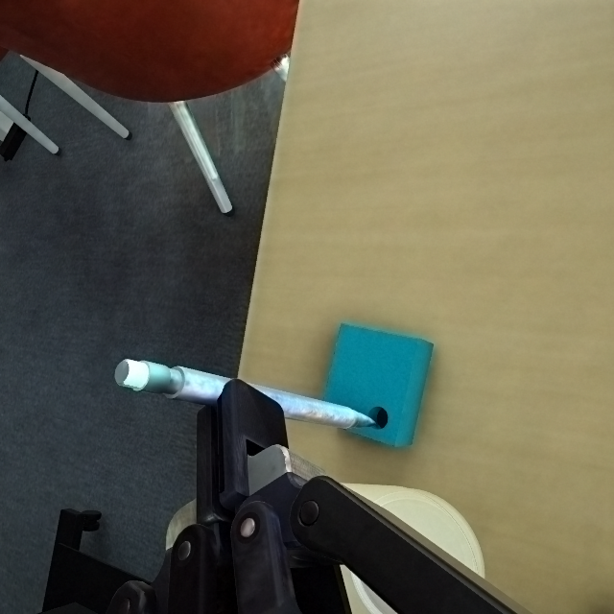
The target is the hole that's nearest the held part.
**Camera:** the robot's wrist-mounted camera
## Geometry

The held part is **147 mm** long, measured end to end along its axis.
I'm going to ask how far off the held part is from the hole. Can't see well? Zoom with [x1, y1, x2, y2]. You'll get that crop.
[320, 370, 420, 470]
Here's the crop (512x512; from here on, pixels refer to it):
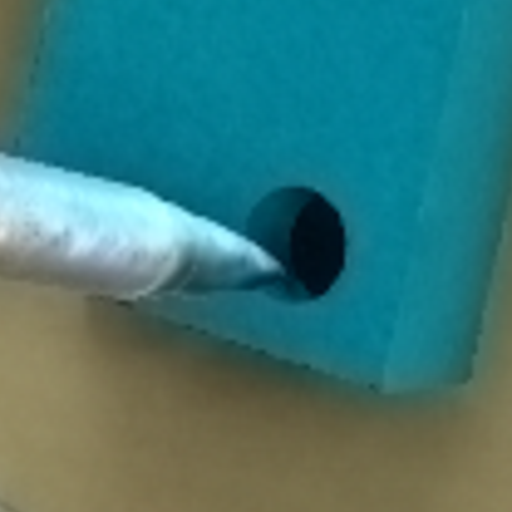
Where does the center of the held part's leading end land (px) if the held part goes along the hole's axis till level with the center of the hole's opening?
[290, 275]
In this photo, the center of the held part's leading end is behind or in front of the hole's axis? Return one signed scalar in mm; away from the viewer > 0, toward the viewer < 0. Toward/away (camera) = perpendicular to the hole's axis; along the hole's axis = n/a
+0.4
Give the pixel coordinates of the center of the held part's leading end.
[283, 275]
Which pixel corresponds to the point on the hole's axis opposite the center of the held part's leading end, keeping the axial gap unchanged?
[287, 244]
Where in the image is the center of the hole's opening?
[293, 244]
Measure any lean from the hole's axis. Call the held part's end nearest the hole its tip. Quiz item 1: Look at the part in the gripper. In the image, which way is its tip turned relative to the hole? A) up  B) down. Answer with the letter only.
B
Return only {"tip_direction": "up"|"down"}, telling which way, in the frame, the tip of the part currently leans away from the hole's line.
{"tip_direction": "down"}
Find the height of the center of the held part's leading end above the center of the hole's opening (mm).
1.4
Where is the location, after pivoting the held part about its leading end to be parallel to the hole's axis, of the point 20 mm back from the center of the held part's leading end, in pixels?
[186, 273]
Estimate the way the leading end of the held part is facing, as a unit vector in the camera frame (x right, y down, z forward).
[0.52, 0.28, 0.81]
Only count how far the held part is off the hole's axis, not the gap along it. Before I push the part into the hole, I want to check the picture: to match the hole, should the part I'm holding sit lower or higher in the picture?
higher
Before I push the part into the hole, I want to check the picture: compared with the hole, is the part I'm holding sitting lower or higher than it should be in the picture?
lower
